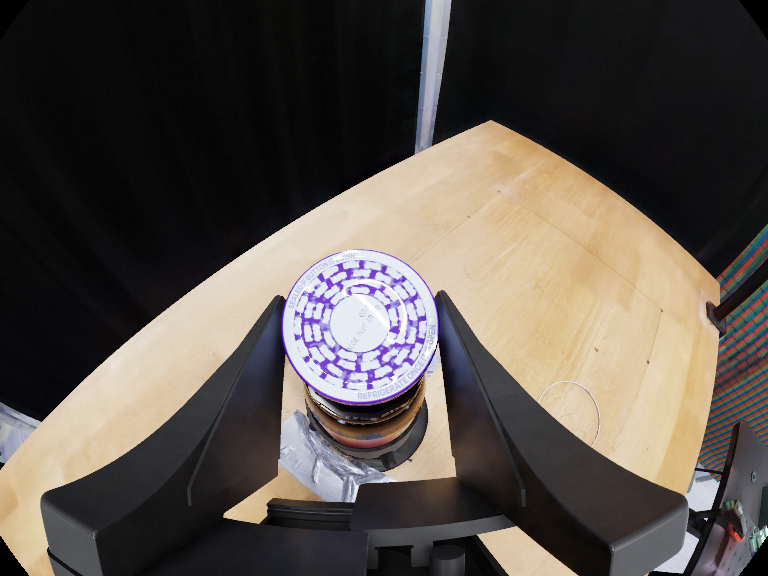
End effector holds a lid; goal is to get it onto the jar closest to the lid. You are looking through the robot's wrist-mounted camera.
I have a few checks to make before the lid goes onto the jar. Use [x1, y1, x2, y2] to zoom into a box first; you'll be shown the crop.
[210, 200, 470, 460]
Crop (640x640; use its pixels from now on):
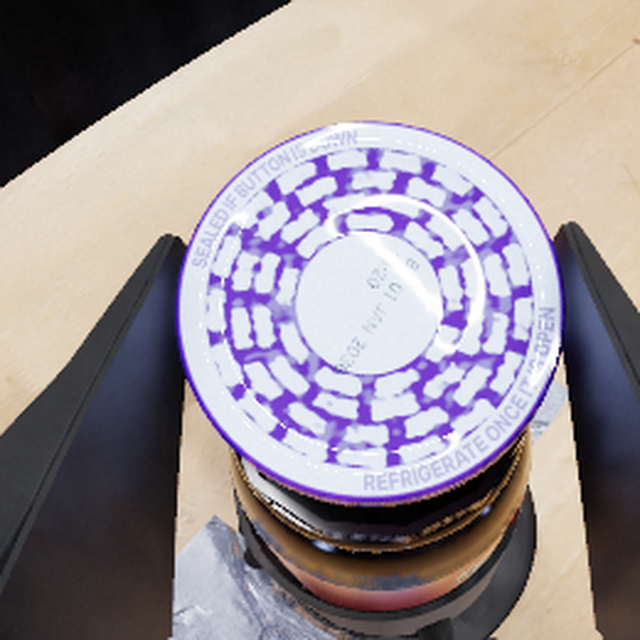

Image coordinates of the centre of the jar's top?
[375, 384]

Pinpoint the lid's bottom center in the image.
[370, 311]

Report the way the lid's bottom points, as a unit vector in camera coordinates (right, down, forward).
[-0.04, 0.32, 0.95]

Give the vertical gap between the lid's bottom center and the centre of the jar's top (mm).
20 mm

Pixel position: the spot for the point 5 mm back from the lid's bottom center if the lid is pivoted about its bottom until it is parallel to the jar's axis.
[369, 297]

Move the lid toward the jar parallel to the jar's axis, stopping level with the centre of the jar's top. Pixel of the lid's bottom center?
[373, 358]

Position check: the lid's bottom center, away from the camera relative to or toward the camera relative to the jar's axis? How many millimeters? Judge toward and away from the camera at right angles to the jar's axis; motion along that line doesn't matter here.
away, 5 mm

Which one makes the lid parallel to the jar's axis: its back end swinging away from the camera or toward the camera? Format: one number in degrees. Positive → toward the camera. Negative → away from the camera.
-15

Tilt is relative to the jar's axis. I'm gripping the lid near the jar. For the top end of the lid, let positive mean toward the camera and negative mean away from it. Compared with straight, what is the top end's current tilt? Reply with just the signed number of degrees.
15

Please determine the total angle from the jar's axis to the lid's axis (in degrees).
15°
